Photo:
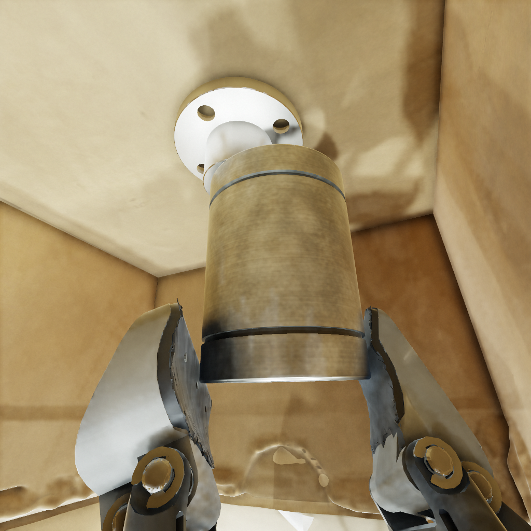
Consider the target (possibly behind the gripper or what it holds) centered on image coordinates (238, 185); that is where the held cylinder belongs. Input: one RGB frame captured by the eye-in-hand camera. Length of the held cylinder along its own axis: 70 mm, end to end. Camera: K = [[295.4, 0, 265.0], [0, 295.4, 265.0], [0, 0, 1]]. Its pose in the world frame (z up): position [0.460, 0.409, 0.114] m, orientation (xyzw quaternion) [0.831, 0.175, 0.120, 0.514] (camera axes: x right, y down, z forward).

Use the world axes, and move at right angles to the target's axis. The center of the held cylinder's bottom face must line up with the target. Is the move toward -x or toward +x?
-x
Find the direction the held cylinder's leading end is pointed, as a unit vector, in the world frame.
[-0.03, 0.07, -1.00]
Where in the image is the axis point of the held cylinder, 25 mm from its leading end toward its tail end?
(278, 248)
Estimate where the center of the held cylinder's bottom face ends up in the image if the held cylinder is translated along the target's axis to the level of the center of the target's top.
(275, 183)
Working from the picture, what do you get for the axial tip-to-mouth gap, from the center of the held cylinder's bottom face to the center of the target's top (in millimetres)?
4
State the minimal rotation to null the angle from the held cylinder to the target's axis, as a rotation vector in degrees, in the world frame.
[-4, -2, 0]
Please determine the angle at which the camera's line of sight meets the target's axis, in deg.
49
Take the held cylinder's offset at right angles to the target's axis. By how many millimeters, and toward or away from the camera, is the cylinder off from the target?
1 mm toward the camera.
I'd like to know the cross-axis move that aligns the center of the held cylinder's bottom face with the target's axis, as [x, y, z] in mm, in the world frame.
[-13.4, -6.9, 0.0]
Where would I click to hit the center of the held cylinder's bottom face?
(276, 191)
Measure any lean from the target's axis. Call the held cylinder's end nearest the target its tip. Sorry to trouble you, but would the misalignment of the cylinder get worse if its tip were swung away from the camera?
No
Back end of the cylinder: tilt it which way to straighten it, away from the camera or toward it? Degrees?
Toward the camera, 4°
